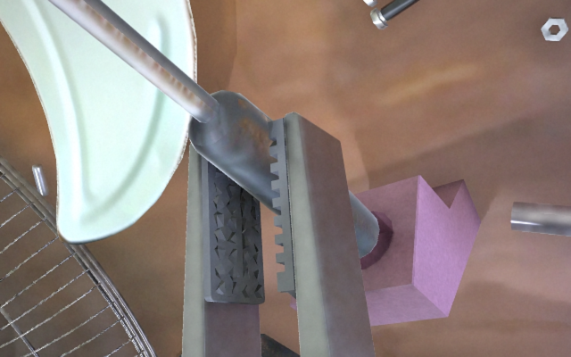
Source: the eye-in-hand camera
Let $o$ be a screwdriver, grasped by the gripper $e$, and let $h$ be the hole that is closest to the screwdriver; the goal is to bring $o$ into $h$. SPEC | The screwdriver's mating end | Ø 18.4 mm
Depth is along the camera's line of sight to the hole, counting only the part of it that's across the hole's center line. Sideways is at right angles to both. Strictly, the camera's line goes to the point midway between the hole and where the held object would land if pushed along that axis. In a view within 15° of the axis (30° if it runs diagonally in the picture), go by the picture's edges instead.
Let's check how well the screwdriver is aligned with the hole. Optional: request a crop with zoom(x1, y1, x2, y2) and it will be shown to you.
zoom(300, 200, 410, 310)
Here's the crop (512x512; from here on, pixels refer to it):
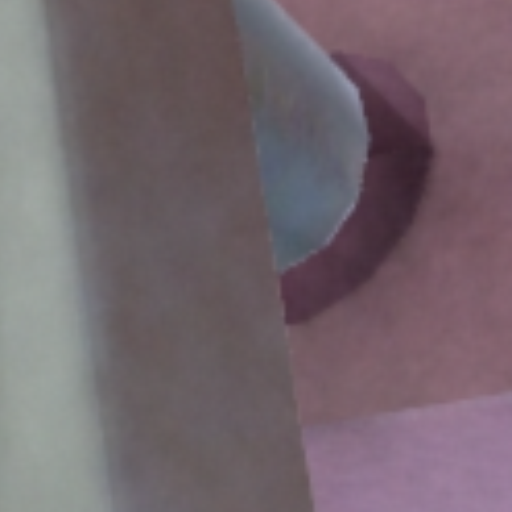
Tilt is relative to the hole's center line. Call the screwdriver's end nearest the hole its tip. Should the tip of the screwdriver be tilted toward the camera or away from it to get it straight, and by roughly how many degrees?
Toward the camera, 15°
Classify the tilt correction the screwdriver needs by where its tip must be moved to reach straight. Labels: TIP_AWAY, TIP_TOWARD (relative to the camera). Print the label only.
TIP_TOWARD
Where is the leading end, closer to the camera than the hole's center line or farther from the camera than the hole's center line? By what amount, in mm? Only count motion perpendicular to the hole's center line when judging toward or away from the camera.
Closer, 0.5 mm
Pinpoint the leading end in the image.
(268, 173)
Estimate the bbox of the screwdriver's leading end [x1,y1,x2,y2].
[164, 67, 375, 282]
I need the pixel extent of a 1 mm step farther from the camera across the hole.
9.8
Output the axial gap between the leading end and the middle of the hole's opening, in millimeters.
3.2 mm
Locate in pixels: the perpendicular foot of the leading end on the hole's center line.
(268, 165)
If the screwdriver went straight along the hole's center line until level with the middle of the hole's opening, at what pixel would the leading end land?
(292, 196)
